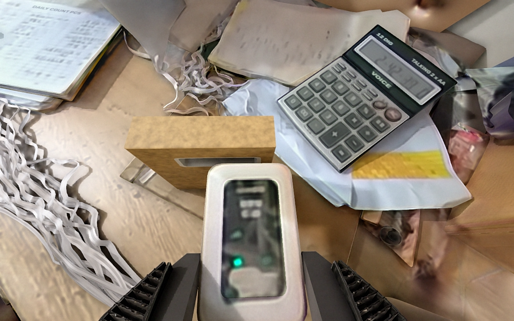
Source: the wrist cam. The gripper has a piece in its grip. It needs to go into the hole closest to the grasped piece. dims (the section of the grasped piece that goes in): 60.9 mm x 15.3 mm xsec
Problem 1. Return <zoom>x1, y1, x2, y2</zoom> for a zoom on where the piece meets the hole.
<zoom>120, 80, 360, 320</zoom>
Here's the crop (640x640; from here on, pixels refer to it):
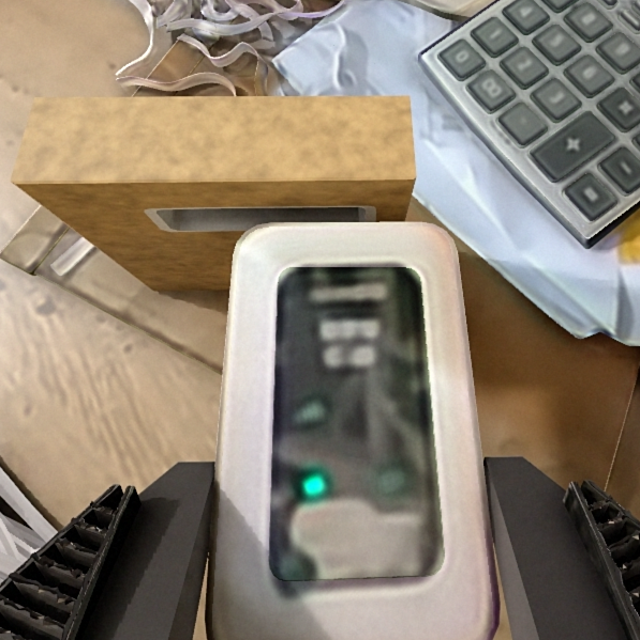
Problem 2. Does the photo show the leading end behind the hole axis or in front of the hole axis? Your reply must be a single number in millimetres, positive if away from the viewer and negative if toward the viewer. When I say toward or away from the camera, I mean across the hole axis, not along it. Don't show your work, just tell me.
-12.3
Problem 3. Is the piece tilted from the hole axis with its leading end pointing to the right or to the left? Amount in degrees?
0°
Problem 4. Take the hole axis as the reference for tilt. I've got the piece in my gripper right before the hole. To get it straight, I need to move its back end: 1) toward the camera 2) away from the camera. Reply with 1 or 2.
1
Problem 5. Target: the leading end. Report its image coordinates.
(345, 227)
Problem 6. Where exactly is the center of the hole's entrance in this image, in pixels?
(265, 219)
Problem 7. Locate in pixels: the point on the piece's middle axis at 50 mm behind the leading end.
(348, 415)
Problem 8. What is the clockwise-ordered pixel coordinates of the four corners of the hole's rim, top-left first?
(153, 209), (366, 206), (365, 228), (171, 231)
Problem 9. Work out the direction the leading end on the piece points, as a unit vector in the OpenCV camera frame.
[-0.03, -0.92, 0.38]
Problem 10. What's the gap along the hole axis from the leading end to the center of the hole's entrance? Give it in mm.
7.5 mm
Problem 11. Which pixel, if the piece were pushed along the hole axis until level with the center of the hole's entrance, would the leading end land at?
(345, 204)
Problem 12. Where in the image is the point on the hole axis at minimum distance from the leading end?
(264, 241)
